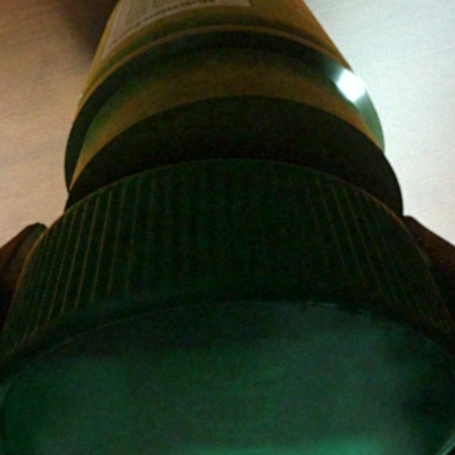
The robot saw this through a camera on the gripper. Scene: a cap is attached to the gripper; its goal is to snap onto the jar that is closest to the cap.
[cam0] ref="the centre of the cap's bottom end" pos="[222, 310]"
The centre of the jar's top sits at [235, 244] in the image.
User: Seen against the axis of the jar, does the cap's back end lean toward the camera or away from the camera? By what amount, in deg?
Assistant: 2.1° away
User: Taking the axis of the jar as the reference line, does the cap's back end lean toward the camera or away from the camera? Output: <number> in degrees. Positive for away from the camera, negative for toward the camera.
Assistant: +2.1
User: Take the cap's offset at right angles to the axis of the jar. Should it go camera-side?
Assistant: Yes.
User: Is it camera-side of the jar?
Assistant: No.
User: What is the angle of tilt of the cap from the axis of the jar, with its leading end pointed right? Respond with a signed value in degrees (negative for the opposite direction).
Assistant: +1.0
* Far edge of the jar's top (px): [244, 346]
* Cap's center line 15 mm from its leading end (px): [228, 403]
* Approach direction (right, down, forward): [-0.05, -0.52, 0.85]
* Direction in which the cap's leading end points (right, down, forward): [-0.03, -0.55, 0.83]
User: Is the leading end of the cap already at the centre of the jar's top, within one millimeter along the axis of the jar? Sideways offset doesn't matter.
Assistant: No
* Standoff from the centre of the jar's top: 7.2 mm
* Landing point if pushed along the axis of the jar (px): [219, 276]
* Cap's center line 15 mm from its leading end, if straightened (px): [230, 401]
